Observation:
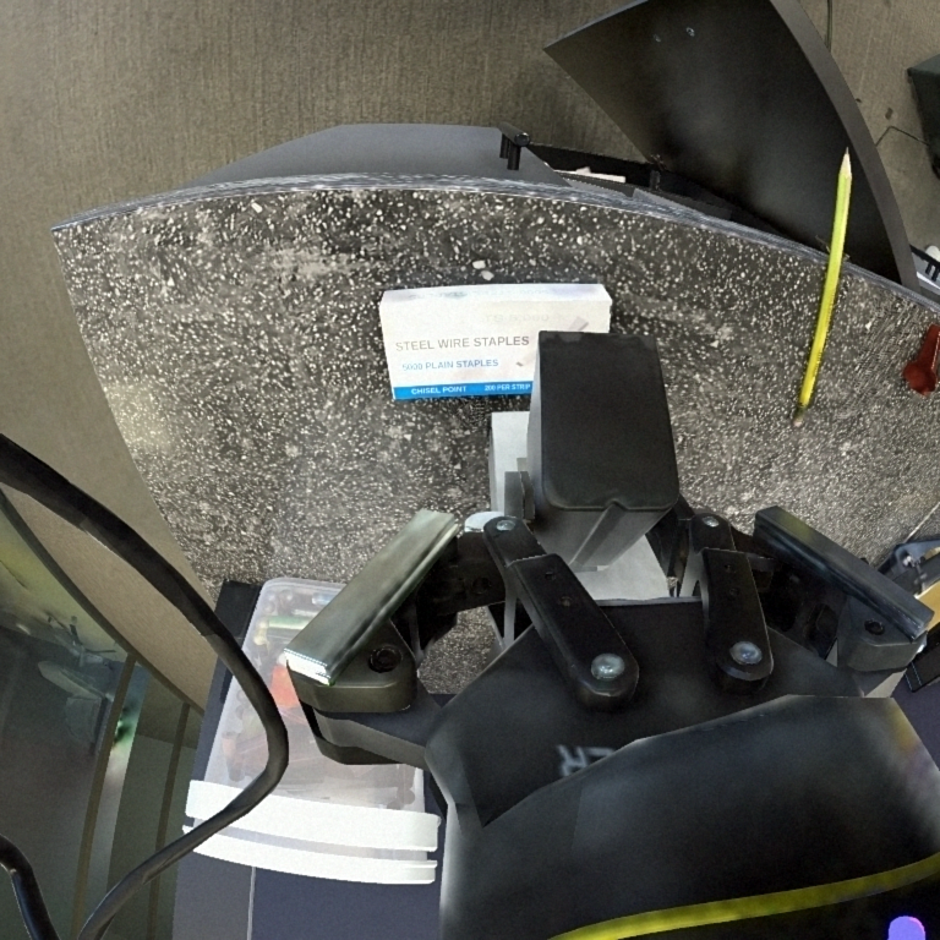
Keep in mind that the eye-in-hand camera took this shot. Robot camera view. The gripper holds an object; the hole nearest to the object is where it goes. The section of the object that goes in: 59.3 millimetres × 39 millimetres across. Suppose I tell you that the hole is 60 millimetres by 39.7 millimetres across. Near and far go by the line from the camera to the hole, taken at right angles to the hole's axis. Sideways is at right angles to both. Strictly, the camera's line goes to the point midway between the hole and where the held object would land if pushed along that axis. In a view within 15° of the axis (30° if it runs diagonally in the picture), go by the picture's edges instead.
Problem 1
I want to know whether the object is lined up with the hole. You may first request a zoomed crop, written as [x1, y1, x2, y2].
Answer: [380, 300, 710, 630]
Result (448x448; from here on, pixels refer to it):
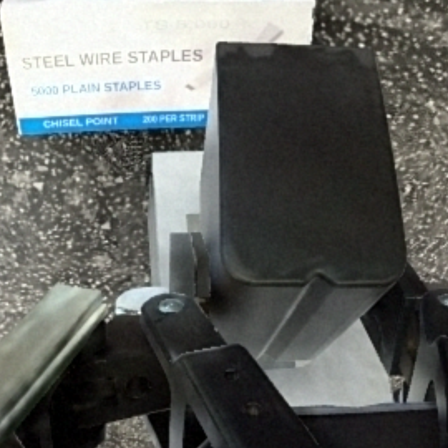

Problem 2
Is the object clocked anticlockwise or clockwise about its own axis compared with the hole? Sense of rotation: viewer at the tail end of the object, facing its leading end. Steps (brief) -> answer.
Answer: Across its leading end, its midline runs from [199, 267] to [322, 269]
Matched to the hole, that would run from [199, 271] to [322, 266]
So it's rolled about 4° clockwise
Answer: Clockwise

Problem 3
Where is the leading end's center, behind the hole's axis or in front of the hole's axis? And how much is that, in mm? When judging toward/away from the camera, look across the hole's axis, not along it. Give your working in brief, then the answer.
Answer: Leading end at [262, 268], hole at [249, 286]
Gap along the axis ≈ 19.5 mm
Pushed straight in, it lands at [253, 296]
Its miss has a component of 8.1 px toward the viewer
Scale that way ≈ 2.66 px/mm
Offset = 8.1 / 2.66 = 3.0 mm
Answer: In front, 3.0 mm

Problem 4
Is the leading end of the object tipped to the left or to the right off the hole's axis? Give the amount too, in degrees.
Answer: Left, 3 deg

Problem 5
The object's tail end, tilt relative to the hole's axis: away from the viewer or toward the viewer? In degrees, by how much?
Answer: Toward, 8 deg

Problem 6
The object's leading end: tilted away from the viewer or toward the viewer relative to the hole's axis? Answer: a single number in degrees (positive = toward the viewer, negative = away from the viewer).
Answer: -8

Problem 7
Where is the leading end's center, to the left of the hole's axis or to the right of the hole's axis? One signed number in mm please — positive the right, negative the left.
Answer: 2.2
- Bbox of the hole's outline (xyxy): [185, 210, 319, 373]
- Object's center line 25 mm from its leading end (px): [275, 237]
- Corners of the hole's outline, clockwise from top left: [185, 213], [294, 210], [319, 366], [196, 373]
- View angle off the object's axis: 22 deg
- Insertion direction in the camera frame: [0.04, 0.52, 0.85]
